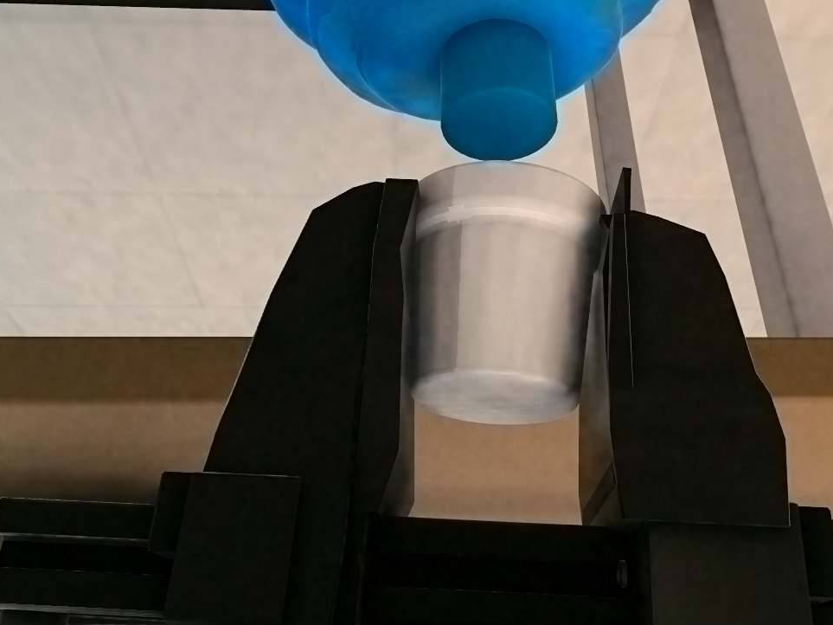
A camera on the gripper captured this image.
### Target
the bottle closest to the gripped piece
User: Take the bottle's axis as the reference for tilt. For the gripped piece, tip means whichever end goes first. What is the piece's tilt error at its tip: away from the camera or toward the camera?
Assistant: The tip is off by 4.9° toward the camera.
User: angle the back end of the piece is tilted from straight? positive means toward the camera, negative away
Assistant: -4.9°
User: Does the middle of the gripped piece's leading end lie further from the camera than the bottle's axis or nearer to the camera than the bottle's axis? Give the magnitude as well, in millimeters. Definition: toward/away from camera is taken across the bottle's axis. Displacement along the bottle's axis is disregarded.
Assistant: further, 0.1 mm
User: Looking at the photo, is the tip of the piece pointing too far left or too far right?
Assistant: It's pointing too far right.
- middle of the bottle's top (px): (499, 128)
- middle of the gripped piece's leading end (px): (504, 212)
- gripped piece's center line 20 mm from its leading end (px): (495, 367)
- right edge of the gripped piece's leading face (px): (606, 215)
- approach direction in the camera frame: [-0.03, -0.83, 0.55]
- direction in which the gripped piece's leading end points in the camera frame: [0.07, -0.88, 0.47]
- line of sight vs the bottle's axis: 50.6°
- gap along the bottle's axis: 13.3 mm
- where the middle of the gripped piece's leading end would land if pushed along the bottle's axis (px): (499, 128)
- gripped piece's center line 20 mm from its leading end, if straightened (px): (513, 361)
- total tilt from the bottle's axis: 7.7°
